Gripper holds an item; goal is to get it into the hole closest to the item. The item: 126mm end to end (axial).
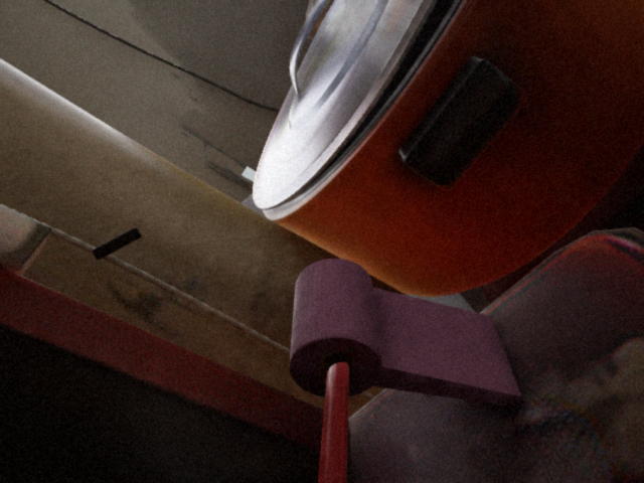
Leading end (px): x=337, y=370
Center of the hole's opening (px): x=335, y=369
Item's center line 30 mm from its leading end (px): x=333, y=461
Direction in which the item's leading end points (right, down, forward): [0.06, -0.68, 0.73]
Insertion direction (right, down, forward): [0.01, -0.58, 0.81]
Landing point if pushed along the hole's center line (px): x=337, y=349
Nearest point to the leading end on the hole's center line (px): x=336, y=391
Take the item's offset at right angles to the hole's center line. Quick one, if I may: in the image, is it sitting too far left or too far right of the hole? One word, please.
right
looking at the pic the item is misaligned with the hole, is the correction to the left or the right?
to the left
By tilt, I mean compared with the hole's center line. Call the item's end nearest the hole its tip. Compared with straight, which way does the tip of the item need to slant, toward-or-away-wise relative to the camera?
Away from the camera
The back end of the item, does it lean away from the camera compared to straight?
Yes
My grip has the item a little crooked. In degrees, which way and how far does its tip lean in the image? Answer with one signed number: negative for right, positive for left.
-4°
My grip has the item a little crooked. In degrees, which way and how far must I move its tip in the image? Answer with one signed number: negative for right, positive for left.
4°
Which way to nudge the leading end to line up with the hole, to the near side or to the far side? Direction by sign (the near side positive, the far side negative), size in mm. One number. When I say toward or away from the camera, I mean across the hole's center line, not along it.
-11
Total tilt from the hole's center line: 8°
